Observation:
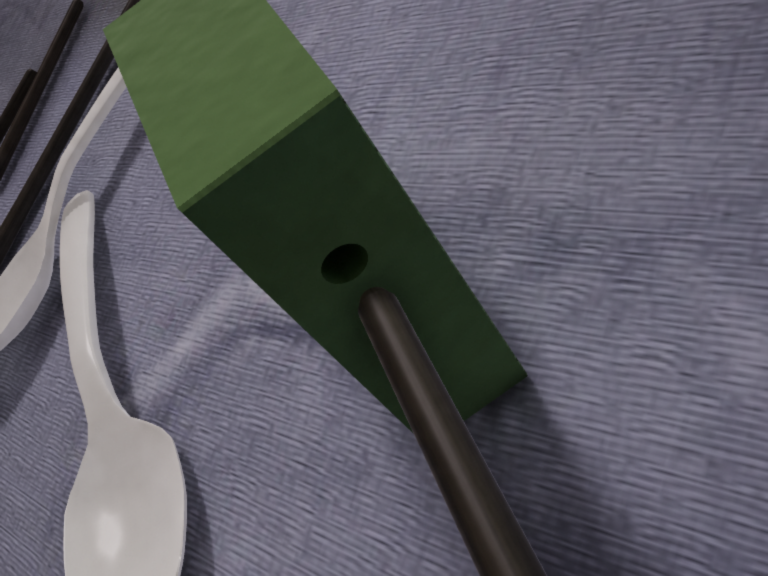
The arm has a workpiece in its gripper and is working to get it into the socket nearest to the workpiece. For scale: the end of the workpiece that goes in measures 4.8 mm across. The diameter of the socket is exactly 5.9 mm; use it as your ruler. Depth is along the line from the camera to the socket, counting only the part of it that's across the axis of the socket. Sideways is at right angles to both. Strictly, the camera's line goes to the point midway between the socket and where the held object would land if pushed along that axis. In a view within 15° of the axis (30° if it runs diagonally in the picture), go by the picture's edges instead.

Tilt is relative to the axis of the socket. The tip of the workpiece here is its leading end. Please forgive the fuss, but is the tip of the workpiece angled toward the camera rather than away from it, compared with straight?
No
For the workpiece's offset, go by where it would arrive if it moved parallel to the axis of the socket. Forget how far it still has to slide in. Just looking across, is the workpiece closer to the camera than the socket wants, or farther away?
closer
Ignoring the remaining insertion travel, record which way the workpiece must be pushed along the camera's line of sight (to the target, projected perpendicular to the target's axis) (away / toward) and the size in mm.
Away, 2 mm
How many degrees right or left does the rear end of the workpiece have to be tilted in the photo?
4° right.
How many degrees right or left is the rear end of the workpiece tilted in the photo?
4° left.
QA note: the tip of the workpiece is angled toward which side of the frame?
Right
